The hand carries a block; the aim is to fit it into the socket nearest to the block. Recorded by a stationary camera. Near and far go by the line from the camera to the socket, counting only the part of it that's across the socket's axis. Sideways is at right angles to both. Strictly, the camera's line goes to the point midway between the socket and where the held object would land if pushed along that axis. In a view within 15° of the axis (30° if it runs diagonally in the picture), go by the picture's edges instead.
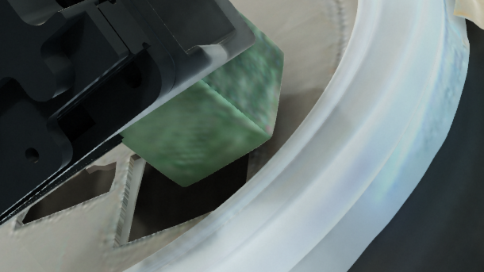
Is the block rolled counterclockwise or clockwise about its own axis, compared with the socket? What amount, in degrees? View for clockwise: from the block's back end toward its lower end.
clockwise, 7°
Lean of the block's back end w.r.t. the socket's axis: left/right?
left
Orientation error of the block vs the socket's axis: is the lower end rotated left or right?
right
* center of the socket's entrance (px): (184, 175)
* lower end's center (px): (236, 121)
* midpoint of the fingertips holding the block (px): (187, 59)
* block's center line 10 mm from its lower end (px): (206, 97)
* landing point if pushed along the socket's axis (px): (245, 133)
